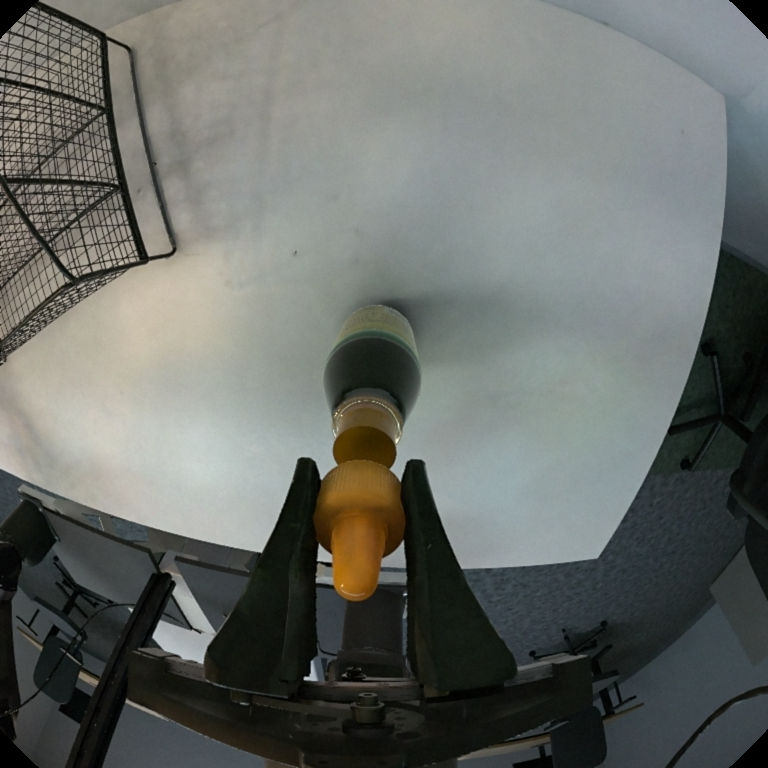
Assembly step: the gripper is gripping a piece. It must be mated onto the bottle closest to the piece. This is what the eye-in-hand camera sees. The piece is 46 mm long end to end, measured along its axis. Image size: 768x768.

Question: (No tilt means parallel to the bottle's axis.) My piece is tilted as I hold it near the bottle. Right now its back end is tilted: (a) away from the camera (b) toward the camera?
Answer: b

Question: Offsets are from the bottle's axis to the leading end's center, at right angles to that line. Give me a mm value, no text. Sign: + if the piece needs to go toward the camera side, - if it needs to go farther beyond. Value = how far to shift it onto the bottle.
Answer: 6

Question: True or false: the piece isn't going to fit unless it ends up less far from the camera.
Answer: True

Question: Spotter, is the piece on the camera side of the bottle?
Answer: No
